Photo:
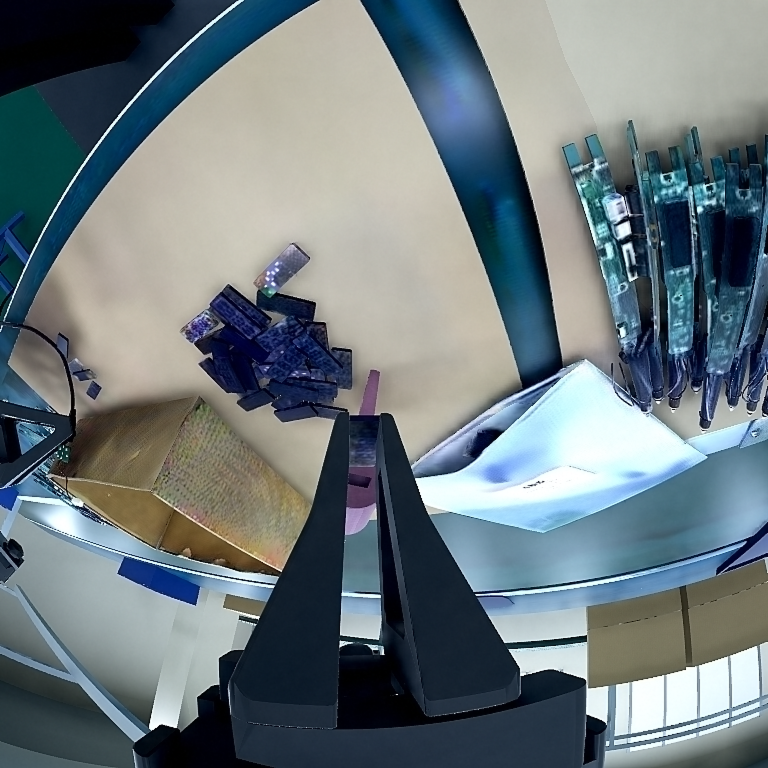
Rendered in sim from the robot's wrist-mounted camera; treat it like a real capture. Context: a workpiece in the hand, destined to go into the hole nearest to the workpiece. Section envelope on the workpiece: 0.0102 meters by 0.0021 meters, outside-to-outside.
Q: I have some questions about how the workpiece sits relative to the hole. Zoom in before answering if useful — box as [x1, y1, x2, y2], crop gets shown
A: [280, 370, 430, 520]
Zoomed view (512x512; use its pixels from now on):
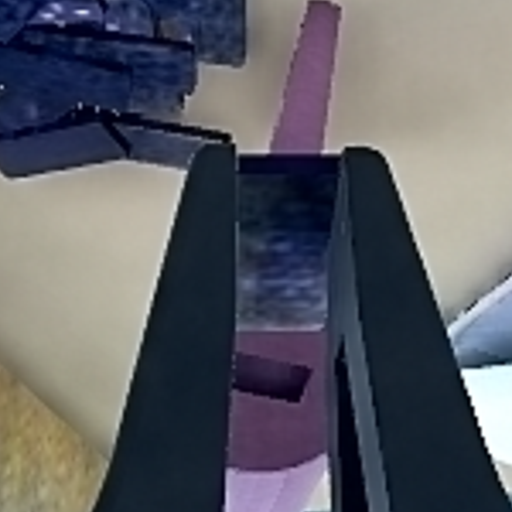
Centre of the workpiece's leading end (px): (273, 321)
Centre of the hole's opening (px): (256, 375)
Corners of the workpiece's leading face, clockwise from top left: (222, 313), (322, 312), (323, 330), (223, 331)
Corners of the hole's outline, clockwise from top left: (205, 345), (313, 368), (307, 405), (198, 382)
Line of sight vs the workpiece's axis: 29 deg
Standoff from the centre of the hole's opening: 22.3 mm
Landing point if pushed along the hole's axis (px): (243, 409)

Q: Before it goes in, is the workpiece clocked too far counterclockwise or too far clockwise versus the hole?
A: counterclockwise

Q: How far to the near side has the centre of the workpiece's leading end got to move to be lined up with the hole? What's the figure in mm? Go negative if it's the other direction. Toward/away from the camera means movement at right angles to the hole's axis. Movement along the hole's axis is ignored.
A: -4.7

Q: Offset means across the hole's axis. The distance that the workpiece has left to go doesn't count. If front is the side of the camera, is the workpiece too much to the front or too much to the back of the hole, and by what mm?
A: Too much to the front, 4.7 mm.

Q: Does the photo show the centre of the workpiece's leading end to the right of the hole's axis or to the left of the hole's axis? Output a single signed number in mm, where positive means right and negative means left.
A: -0.1

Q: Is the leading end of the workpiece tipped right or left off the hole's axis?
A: Right

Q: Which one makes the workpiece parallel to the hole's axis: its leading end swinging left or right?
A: Left
